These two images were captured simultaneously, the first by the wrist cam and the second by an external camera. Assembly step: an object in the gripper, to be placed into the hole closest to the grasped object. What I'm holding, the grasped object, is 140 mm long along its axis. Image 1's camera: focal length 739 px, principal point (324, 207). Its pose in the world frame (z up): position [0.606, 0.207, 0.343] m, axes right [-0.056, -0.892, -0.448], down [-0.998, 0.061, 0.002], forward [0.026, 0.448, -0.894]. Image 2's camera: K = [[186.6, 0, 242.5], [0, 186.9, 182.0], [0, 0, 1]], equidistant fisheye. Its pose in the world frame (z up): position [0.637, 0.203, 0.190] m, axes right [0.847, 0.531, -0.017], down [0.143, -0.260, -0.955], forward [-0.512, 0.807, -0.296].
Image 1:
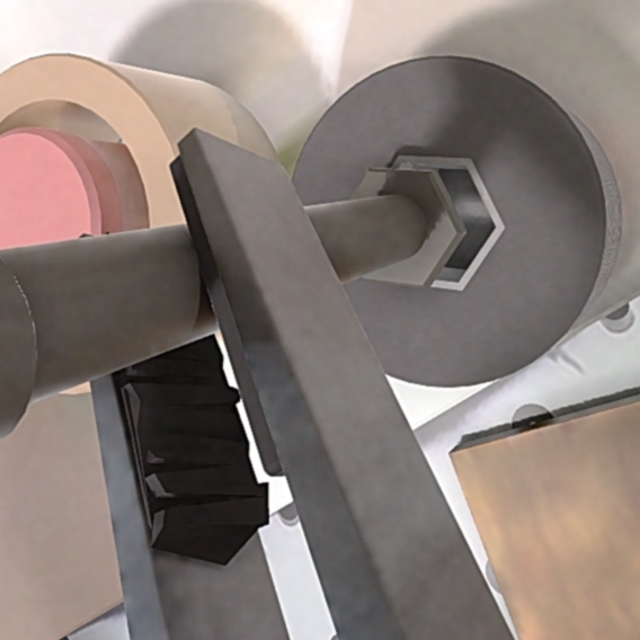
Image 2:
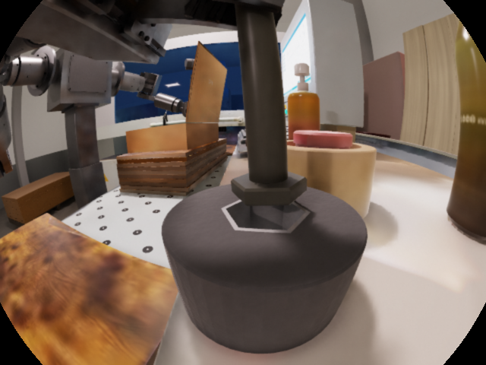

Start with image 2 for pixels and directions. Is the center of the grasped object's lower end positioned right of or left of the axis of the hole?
right
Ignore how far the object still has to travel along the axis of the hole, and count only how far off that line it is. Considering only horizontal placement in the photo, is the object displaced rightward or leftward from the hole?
It's displaced rightward.
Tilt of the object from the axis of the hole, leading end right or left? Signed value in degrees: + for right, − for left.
3
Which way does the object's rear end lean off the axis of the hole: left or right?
left
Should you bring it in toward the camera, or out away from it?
In toward the camera
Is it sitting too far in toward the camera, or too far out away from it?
Too far out away from it
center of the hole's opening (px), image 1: (429, 221)
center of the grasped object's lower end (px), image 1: (404, 225)
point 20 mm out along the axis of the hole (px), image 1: (403, 223)
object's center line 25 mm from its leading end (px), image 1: (368, 233)
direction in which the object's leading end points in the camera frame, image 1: [0.43, -0.05, 0.90]
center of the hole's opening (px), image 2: (265, 210)
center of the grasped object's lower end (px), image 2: (269, 193)
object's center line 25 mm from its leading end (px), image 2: (266, 136)
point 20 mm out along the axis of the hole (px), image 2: (266, 165)
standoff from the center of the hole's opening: 6.6 mm
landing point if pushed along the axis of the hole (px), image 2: (268, 206)
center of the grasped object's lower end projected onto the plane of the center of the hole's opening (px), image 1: (412, 225)
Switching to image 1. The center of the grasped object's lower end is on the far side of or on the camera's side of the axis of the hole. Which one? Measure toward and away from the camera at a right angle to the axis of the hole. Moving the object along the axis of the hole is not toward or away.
far side
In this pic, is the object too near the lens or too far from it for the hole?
Too far
